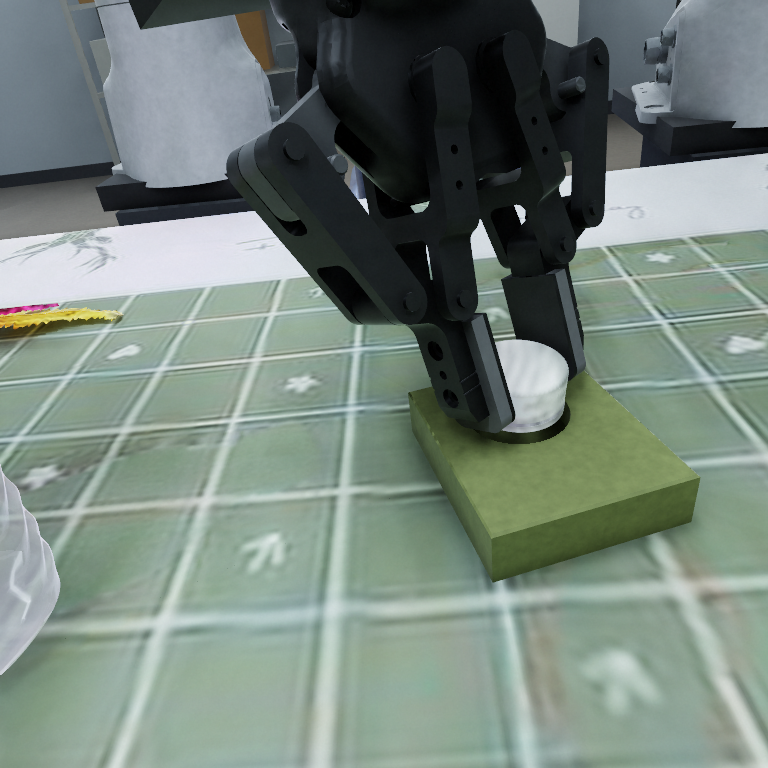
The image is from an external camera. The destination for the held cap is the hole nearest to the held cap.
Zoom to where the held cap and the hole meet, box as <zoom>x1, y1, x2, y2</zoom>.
<zoom>430, 310, 620, 500</zoom>
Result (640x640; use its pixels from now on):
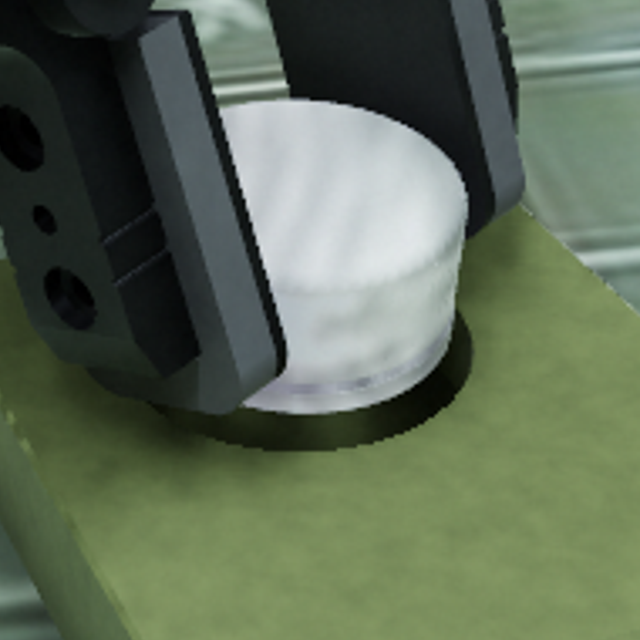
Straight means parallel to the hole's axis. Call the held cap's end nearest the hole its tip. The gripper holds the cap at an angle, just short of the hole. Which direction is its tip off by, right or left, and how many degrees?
Left, 4 degrees
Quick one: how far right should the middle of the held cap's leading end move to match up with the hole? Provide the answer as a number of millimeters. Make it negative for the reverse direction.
0
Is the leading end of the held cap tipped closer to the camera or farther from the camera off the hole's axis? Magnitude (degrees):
Farther, 4 degrees
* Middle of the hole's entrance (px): [293, 343]
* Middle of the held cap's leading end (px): [291, 311]
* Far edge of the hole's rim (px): [293, 248]
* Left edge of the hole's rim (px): [120, 341]
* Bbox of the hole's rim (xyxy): [120, 249, 473, 451]
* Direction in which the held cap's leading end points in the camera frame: [0.06, 0.80, 0.60]
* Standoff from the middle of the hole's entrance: 4 mm
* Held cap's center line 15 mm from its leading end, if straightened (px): [291, 185]
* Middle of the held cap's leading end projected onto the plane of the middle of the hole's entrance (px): [291, 343]
